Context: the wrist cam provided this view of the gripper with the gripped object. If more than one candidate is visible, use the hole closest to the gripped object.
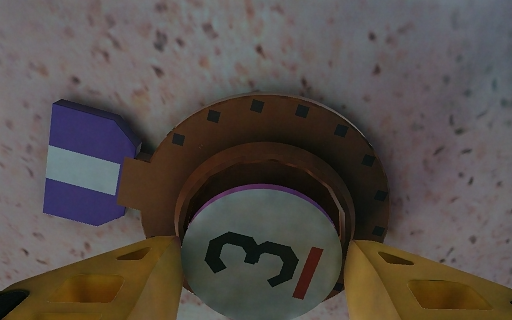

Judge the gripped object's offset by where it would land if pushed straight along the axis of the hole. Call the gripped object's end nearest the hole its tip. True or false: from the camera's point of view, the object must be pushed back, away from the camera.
False

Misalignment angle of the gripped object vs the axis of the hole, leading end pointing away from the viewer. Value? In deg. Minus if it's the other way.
1

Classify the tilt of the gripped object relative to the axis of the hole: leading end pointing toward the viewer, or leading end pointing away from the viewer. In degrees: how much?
Away, 1°

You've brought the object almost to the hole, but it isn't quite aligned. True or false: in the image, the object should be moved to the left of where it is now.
False

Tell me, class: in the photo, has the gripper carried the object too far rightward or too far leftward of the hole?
It has carried it too far leftward.
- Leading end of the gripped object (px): (261, 253)
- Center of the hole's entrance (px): (264, 233)
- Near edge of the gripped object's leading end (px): (261, 183)
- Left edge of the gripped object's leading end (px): (183, 253)
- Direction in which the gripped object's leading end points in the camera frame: [0.02, -0.37, 0.93]
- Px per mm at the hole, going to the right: 3.7

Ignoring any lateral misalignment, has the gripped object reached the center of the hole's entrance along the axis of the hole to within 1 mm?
No
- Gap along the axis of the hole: 6.0 mm
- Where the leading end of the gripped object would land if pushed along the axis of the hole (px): (261, 240)
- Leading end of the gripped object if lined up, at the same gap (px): (264, 246)
